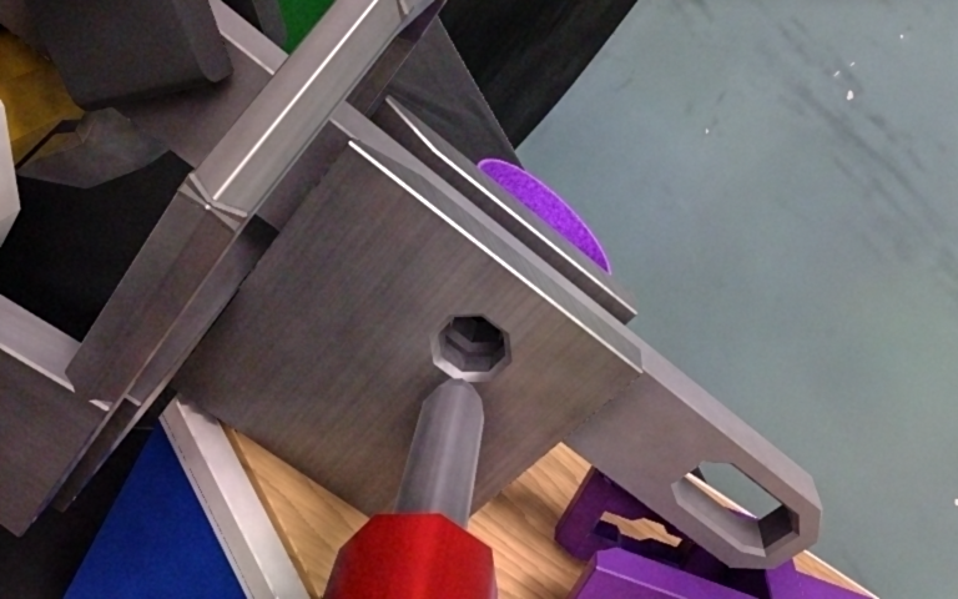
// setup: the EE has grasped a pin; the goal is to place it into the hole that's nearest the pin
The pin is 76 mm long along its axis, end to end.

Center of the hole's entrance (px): (471, 348)
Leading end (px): (458, 389)
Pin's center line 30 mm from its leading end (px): (424, 546)
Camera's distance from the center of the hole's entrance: 10.9 cm
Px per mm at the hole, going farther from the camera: 6.0
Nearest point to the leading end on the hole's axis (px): (470, 353)
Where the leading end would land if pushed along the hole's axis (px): (459, 384)
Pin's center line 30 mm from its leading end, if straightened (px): (414, 551)

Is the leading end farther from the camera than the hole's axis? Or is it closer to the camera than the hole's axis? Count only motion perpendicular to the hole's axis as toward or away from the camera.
Farther

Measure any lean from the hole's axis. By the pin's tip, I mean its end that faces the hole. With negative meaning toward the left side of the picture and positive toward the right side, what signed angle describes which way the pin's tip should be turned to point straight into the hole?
+2°

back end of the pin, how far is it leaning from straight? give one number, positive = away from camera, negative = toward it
-2°

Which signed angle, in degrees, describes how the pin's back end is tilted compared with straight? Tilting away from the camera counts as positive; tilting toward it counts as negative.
-2°
